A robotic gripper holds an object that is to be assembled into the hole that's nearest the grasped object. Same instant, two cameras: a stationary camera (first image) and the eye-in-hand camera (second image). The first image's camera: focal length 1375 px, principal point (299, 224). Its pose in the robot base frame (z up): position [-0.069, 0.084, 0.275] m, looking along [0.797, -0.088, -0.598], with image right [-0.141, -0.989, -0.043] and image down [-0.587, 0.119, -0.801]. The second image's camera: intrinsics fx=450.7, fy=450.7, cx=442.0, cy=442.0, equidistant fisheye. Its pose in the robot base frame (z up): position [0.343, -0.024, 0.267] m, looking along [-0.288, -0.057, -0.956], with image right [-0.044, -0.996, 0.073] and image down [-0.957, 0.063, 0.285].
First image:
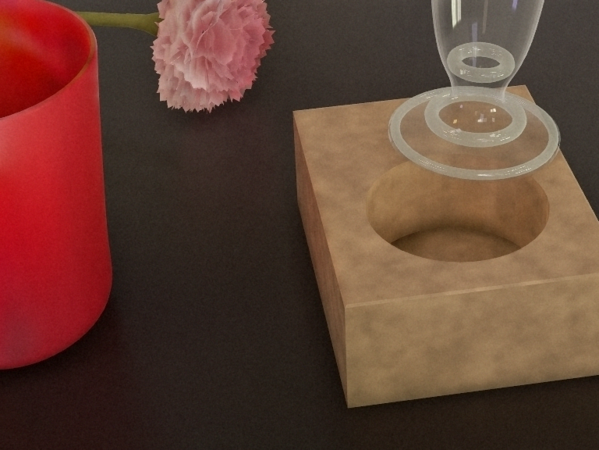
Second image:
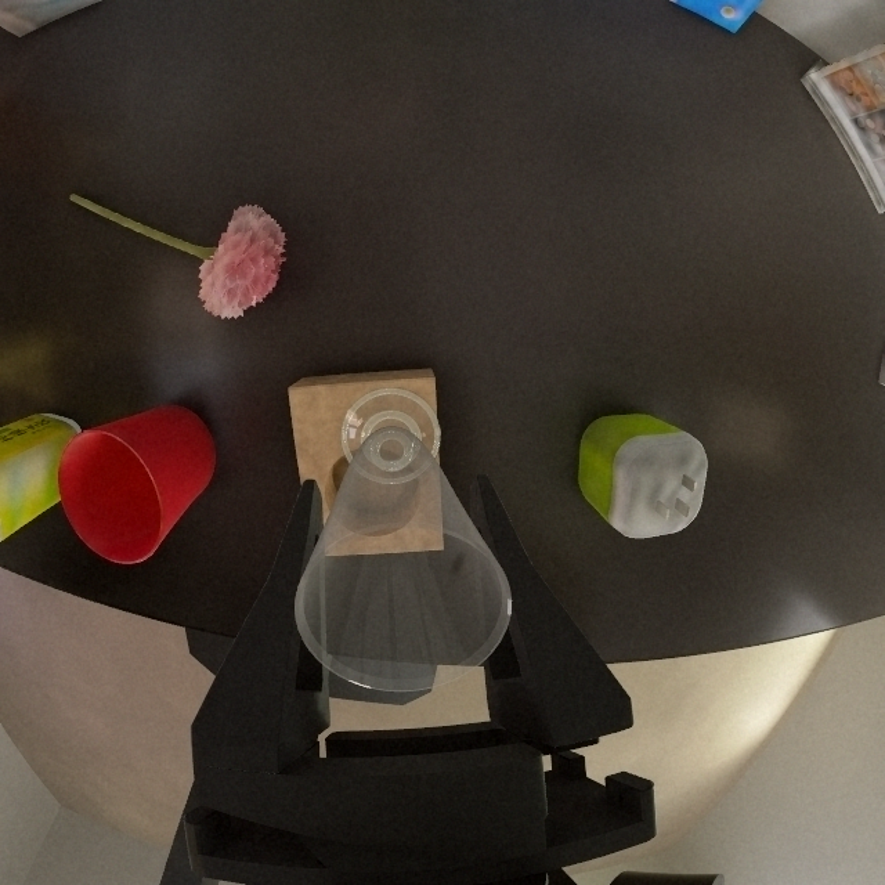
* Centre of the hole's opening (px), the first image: (456, 205)
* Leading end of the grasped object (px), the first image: (473, 135)
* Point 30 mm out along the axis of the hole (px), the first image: (459, 117)
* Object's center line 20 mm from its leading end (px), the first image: (479, 79)
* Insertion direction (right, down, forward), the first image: [0.04, 0.80, 0.60]
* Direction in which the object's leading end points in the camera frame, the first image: [-0.01, 0.81, 0.59]
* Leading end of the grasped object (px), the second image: (390, 436)
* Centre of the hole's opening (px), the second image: (372, 493)
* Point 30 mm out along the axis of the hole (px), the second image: (367, 517)
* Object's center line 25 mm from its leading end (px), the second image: (391, 450)
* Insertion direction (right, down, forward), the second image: [-0.07, -0.28, 0.96]
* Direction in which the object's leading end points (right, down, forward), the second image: [-0.13, -0.28, 0.95]
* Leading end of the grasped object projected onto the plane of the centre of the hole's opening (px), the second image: (390, 435)
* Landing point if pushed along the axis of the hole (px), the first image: (473, 140)

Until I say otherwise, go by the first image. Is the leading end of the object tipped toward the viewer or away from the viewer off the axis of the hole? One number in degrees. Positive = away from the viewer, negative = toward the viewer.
-1

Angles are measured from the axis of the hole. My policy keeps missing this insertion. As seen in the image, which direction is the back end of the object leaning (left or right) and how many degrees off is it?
Right, 3 degrees

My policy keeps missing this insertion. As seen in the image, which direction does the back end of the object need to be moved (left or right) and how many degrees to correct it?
Left, 3 degrees

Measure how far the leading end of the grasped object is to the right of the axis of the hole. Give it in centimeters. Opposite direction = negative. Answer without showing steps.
0.43

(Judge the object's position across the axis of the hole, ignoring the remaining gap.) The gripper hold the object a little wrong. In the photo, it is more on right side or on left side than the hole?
Right side

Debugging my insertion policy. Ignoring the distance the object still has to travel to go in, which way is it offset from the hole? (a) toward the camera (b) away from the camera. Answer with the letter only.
b

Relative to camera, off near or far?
Far

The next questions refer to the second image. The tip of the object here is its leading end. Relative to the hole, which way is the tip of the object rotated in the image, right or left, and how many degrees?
Left, 3 degrees

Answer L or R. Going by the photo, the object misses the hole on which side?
R

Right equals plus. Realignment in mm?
-4.8 mm
